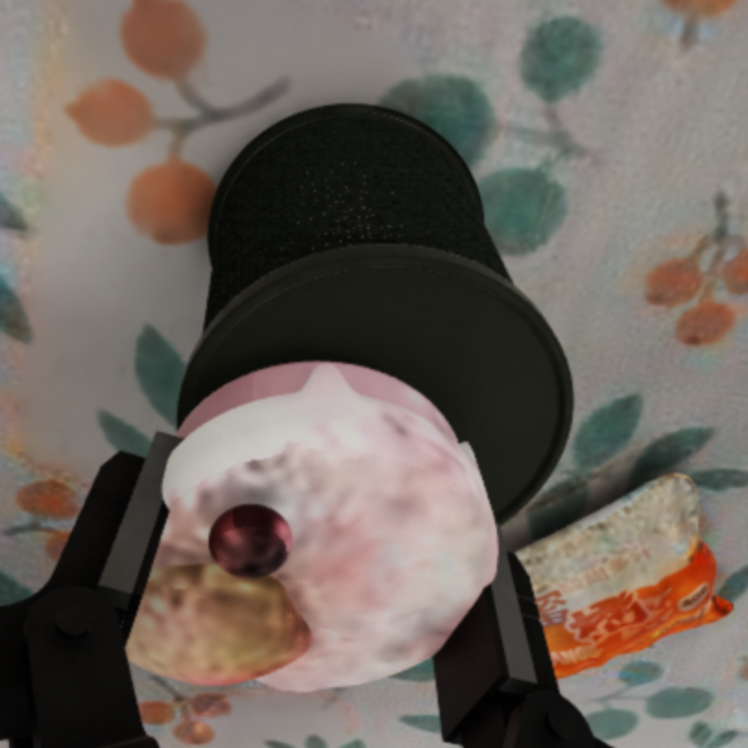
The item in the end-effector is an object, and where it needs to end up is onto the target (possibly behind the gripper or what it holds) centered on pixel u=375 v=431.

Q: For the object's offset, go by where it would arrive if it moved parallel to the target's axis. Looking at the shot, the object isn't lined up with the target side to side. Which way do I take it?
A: Right

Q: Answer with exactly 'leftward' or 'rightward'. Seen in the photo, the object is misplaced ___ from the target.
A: leftward

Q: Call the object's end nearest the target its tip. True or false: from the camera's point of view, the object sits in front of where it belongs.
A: False
